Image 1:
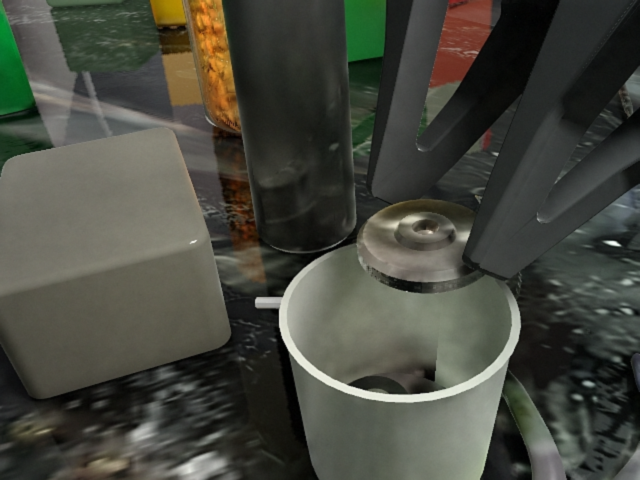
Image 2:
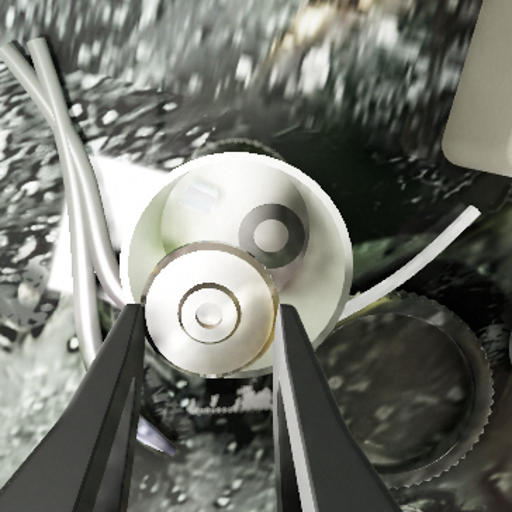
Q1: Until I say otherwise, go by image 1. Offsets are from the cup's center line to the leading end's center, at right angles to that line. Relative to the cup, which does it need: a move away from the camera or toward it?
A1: away

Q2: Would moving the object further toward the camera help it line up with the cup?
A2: No

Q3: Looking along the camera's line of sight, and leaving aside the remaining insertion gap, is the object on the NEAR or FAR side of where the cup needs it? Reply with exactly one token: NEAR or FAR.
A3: NEAR

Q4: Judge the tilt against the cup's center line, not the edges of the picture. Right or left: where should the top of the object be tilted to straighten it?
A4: right

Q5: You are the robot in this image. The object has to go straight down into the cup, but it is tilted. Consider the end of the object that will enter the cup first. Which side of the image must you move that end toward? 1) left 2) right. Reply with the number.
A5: 1

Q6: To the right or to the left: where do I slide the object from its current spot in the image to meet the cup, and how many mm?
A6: To the left, 6.5 mm
